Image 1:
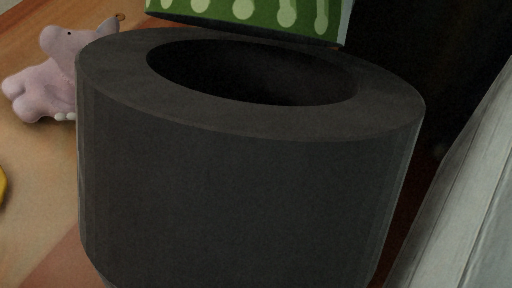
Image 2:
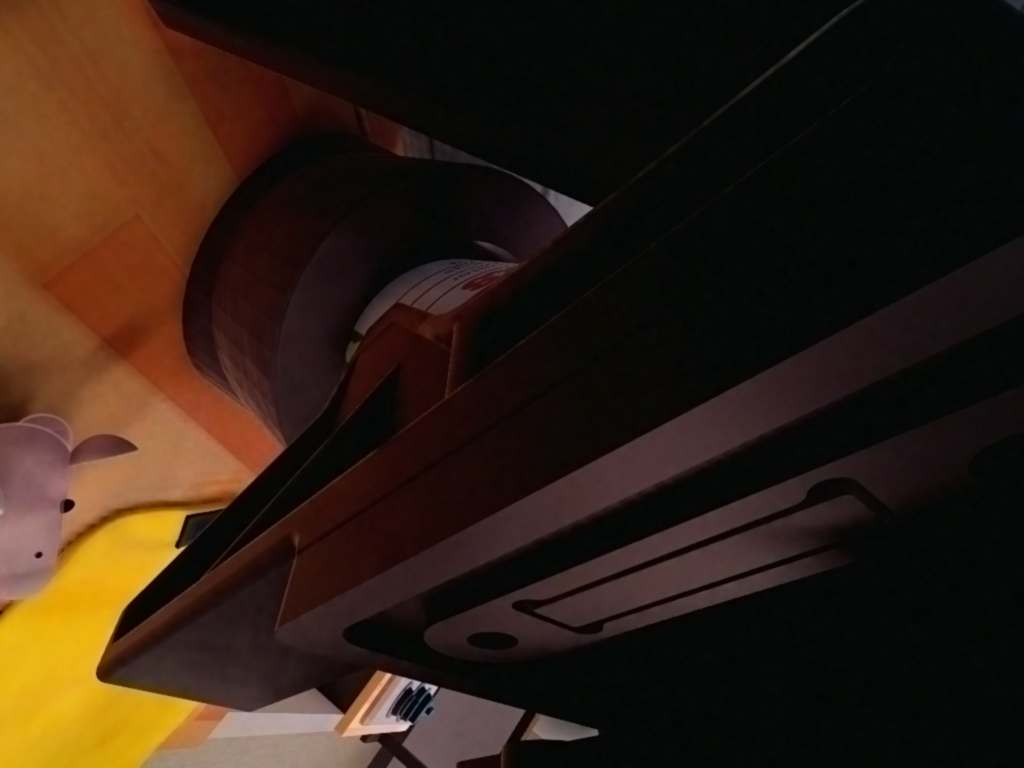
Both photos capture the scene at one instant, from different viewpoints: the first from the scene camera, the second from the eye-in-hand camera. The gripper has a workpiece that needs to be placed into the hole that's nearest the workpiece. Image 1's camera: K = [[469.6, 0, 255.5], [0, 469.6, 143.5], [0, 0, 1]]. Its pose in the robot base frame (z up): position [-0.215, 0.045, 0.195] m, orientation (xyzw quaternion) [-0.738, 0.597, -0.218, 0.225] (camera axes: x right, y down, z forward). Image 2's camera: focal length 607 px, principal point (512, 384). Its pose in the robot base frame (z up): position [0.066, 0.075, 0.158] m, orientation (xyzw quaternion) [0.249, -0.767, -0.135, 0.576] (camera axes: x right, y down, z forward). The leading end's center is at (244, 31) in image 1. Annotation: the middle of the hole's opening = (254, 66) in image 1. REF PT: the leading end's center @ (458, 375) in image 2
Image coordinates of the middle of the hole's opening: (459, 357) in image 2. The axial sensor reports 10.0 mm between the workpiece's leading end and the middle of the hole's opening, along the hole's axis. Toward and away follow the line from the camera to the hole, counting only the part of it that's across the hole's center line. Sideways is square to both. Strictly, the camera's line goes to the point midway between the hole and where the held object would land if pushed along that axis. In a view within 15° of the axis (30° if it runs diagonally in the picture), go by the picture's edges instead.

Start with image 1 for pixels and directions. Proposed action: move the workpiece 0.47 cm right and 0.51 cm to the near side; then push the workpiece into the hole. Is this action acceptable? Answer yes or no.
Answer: No. Swing the workpiece's back end 14 degrees to the near side, pivoting on its leading end. Then make that move, and slide it straight in.
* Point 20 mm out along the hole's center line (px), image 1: (263, 4)
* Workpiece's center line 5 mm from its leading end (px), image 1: (247, 15)
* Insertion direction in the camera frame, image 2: [-0.61, -0.32, 0.72]
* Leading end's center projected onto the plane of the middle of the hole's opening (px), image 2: (439, 365)
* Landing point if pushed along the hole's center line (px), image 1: (241, 60)
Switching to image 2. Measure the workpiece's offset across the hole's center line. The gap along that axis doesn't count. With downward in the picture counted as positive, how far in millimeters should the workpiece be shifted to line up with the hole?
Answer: -4.9 mm
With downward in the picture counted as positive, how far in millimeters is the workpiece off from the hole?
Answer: +4.9 mm
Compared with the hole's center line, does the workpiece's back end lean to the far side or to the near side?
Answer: Near side
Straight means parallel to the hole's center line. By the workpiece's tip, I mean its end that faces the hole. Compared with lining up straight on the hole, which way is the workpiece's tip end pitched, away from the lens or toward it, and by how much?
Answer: Away from the lens, 14°
